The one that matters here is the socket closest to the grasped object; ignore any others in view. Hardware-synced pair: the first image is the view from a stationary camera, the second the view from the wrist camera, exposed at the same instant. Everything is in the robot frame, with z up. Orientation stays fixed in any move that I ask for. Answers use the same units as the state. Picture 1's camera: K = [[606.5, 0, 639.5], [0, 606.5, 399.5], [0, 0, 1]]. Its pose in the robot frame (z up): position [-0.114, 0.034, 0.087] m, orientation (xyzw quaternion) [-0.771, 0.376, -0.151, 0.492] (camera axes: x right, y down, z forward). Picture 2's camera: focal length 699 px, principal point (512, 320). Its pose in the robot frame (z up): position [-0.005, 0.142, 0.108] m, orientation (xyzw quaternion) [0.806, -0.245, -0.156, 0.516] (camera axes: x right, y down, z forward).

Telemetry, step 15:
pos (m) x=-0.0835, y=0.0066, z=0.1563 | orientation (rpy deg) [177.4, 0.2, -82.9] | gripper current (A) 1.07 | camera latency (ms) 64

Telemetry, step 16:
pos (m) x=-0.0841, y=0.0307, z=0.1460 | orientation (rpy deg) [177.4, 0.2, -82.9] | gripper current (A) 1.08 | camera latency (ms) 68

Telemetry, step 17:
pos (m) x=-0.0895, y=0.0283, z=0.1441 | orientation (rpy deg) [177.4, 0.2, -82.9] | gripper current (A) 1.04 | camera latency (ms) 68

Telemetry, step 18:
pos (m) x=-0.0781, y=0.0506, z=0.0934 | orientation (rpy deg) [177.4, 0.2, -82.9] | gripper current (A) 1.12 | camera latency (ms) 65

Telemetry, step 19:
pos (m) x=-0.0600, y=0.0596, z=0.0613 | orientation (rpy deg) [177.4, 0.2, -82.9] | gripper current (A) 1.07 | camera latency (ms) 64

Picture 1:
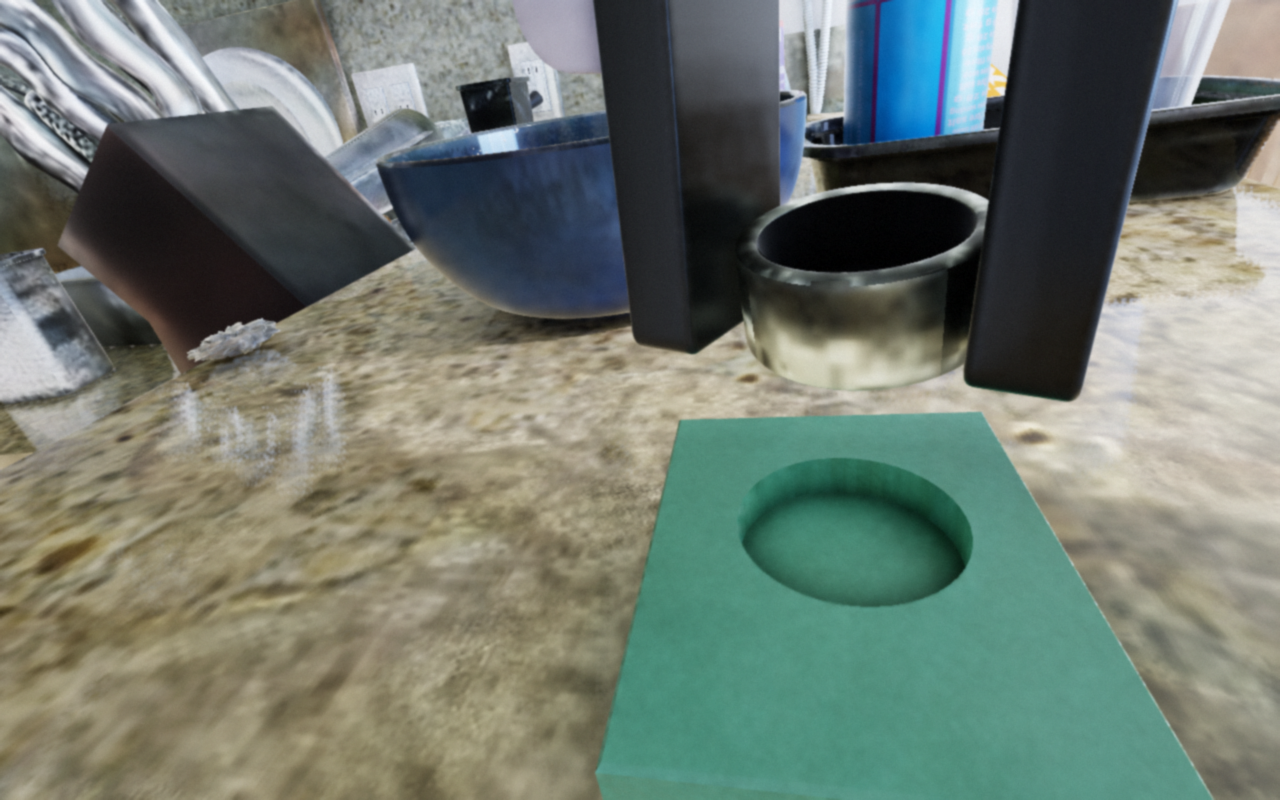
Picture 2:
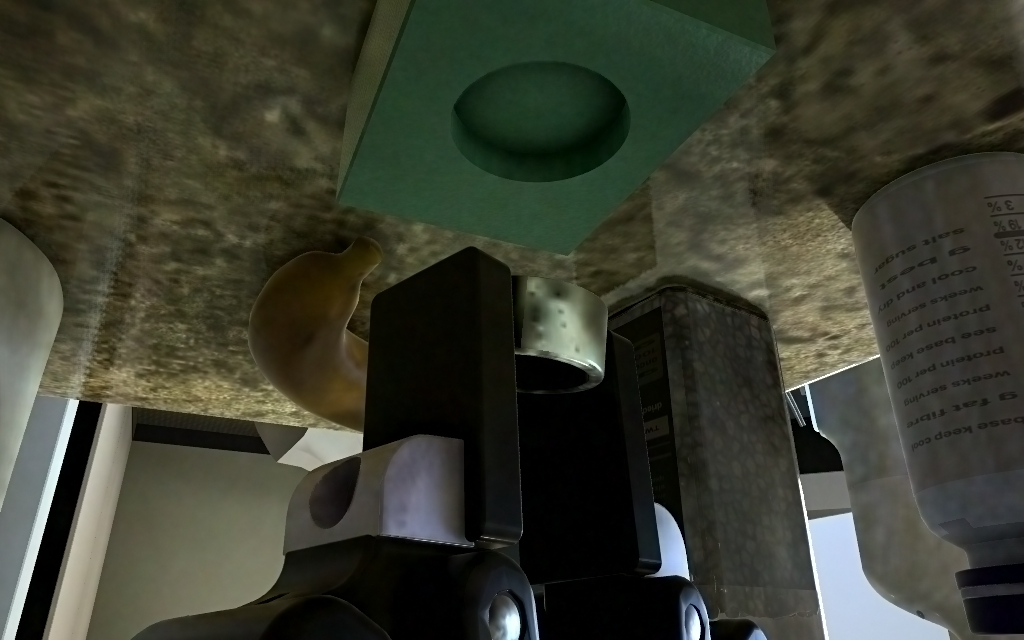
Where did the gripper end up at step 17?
x=-0.0895, y=0.0283, z=0.1441

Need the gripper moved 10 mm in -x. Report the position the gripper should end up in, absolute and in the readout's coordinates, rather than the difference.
x=-0.0700, y=0.0596, z=0.0613

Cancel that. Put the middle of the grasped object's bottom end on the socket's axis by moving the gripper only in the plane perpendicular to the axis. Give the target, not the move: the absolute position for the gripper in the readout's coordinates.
x=-0.0559, y=0.0623, z=0.0613

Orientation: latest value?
[177.4, 0.2, -82.9]
